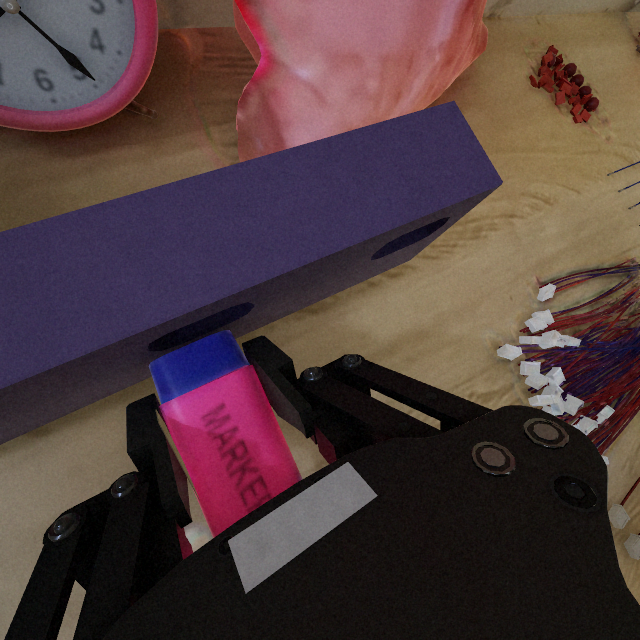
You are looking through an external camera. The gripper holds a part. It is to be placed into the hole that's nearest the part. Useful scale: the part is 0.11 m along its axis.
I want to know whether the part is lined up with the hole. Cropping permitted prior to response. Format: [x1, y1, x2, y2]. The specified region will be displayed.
[0, 180, 340, 520]
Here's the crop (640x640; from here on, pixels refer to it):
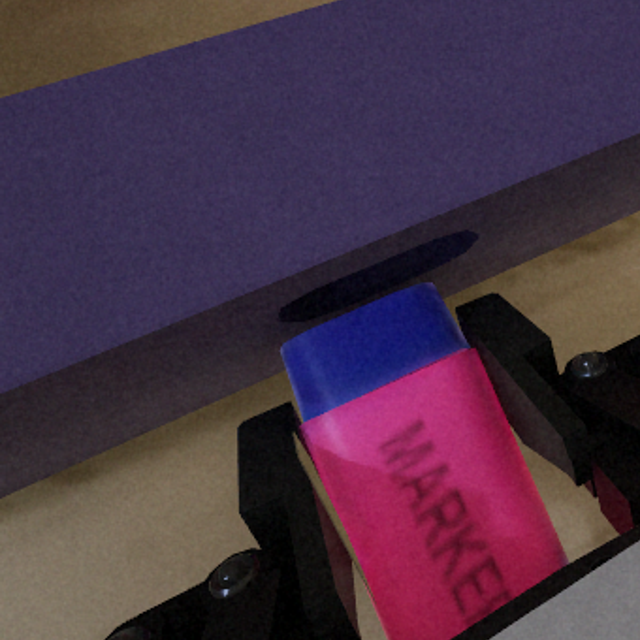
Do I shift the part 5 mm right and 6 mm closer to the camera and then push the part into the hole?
Yes. It's already straight, so go ahead.
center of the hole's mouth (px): (383, 276)
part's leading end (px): (360, 316)
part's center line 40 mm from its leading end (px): (475, 569)
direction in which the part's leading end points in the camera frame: [-0.45, -0.89, 0.10]
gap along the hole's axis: 3 mm
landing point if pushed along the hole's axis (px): (352, 299)
